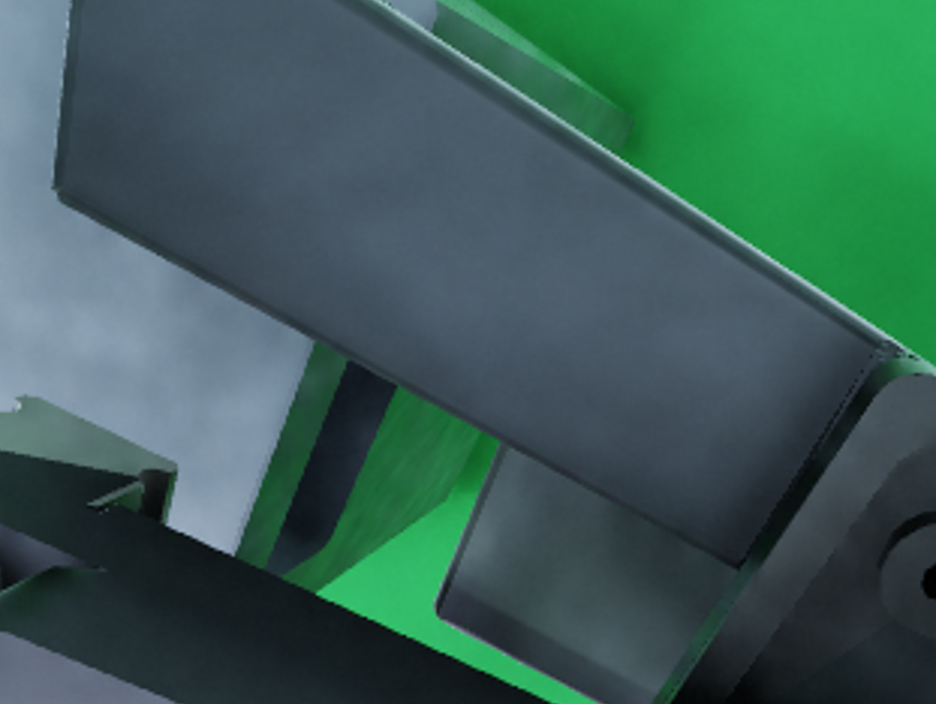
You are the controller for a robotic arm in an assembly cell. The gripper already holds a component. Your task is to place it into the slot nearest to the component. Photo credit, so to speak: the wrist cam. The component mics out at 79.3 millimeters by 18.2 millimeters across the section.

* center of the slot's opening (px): [368, 389]
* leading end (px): [505, 452]
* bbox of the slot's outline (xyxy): [255, 154, 492, 592]
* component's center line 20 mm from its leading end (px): [597, 504]
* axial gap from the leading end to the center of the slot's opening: 21 mm
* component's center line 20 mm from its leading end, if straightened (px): [595, 507]

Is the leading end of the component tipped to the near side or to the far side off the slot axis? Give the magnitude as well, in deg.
2° to the far side

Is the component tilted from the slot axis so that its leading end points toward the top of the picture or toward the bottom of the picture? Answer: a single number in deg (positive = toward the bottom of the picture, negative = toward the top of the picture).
2

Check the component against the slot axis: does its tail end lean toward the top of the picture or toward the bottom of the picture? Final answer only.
up

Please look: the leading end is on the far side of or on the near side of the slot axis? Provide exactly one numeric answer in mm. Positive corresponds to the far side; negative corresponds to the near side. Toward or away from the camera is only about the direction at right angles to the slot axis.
17

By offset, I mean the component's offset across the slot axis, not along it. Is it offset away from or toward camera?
Away

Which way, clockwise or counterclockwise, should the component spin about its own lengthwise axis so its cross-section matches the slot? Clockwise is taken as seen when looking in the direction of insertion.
clockwise
